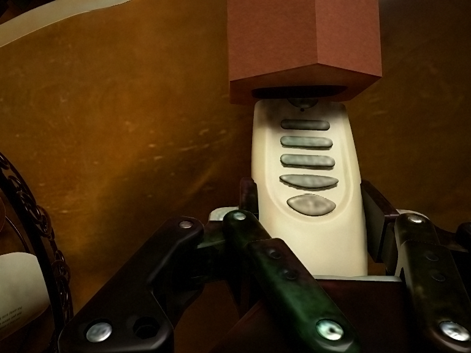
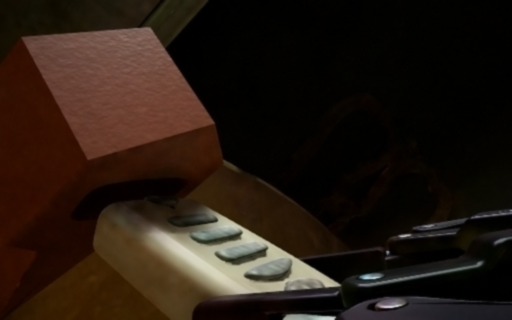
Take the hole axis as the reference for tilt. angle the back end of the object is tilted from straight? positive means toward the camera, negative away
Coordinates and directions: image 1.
+29°
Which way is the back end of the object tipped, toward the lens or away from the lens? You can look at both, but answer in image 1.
Toward the lens
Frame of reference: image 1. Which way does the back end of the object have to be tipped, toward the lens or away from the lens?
Away from the lens
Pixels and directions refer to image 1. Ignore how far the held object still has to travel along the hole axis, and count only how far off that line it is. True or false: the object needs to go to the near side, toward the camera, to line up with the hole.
True
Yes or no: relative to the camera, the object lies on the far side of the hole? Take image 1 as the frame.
Yes
